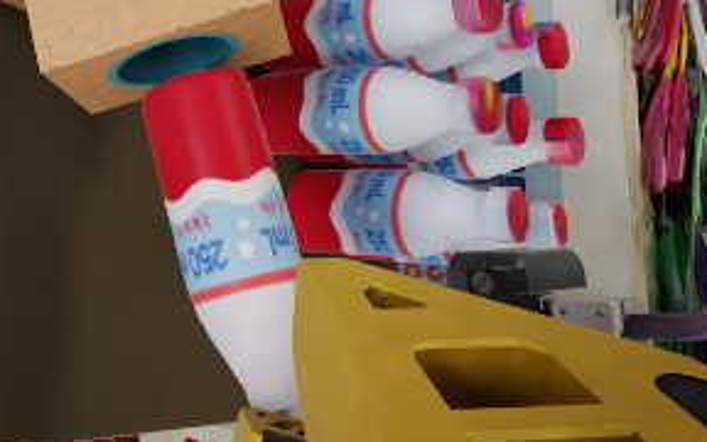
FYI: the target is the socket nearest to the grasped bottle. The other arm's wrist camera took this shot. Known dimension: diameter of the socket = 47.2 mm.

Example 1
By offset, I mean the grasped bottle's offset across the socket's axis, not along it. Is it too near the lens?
No
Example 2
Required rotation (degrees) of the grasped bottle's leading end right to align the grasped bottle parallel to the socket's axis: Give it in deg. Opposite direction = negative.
0
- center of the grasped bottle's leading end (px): (192, 84)
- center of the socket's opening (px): (173, 61)
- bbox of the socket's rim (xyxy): [117, 36, 229, 83]
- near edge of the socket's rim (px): (167, 41)
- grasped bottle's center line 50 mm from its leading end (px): (224, 202)
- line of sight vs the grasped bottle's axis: 74°
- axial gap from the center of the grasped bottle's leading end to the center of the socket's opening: 7.8 mm
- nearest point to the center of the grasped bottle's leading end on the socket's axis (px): (178, 78)
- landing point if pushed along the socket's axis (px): (187, 67)
